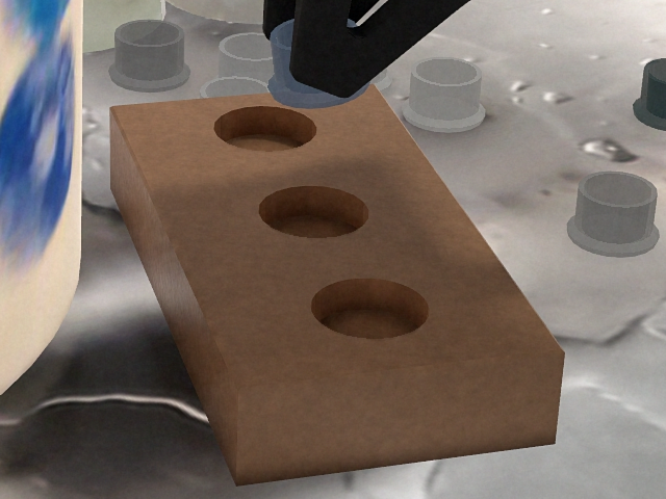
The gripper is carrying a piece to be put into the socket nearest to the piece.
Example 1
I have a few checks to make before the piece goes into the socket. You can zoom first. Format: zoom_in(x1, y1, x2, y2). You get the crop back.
zoom_in(150, 0, 470, 320)
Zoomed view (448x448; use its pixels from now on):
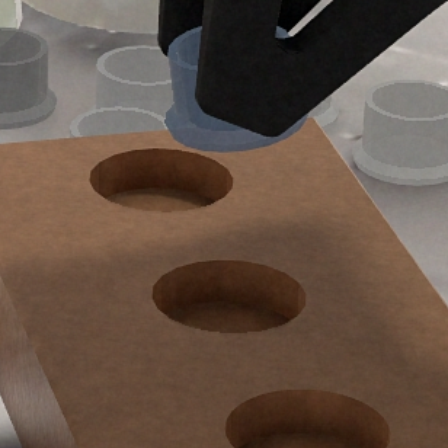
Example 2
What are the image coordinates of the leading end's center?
(237, 120)
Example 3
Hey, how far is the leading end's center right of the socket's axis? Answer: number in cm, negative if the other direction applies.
0.02
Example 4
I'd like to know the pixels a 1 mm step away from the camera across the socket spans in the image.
2.9
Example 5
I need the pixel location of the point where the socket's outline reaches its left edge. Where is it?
(151, 292)
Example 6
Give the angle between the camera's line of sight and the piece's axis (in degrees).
65 deg
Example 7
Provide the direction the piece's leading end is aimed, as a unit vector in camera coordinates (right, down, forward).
[0.10, 0.86, 0.50]
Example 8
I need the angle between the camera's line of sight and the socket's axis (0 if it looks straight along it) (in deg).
62 deg
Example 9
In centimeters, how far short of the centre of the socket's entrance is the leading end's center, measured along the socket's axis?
3.03 cm
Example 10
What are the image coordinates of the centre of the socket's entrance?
(229, 295)
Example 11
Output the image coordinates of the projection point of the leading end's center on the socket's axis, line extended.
(236, 125)
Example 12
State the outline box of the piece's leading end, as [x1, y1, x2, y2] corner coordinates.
[166, 89, 309, 153]
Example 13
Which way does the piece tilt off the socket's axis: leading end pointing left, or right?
Right
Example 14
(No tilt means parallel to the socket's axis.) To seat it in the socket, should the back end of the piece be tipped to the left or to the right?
right
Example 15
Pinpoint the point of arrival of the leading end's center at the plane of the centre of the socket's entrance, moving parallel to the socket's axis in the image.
(230, 290)
